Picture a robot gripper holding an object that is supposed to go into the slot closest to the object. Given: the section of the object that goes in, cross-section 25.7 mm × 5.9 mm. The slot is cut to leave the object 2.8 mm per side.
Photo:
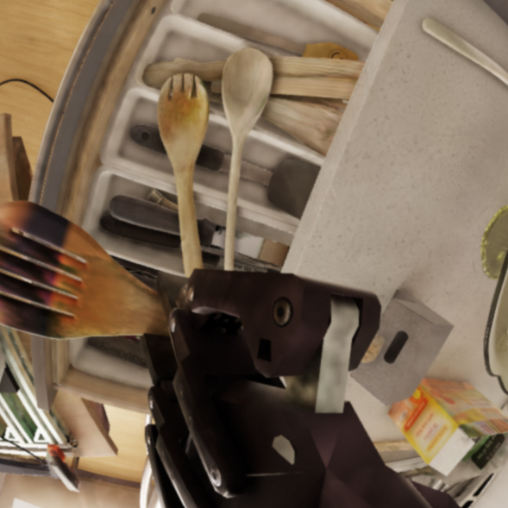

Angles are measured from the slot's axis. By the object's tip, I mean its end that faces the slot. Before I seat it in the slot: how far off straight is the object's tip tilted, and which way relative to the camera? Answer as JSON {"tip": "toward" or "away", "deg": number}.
{"tip": "toward", "deg": 6}

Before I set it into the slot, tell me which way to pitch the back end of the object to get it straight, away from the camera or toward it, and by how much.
Toward the camera by 6°

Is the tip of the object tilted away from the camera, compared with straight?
No

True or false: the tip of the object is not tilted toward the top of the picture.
True

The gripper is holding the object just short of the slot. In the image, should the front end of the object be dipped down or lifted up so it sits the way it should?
up

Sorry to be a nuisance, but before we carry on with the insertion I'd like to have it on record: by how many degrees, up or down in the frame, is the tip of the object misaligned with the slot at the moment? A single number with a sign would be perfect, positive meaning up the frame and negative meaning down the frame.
-4°

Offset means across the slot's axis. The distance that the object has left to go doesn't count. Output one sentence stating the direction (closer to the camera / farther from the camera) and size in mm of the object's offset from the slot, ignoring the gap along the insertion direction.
The object is 7.7 mm farther from the camera.
